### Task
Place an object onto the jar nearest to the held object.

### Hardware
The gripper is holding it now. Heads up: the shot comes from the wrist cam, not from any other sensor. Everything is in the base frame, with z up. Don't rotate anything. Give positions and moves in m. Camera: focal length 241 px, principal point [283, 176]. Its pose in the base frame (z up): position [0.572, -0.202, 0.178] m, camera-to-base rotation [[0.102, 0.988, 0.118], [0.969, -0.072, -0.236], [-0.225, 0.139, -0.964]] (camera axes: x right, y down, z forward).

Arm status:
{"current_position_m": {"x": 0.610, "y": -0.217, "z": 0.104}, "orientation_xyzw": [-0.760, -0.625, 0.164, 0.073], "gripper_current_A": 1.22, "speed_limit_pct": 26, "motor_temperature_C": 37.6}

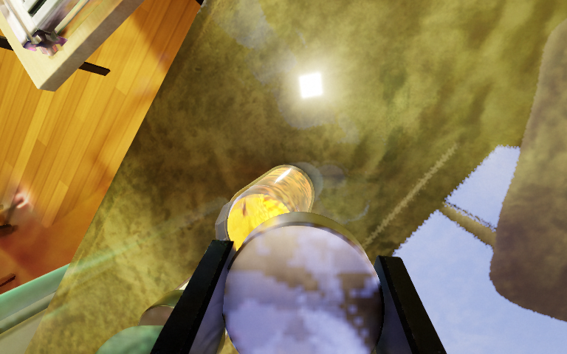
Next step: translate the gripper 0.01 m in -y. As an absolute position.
{"x": 0.610, "y": -0.227, "z": 0.104}

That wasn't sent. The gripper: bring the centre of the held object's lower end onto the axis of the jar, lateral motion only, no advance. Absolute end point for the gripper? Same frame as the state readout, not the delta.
{"x": 0.605, "y": -0.242, "z": 0.104}
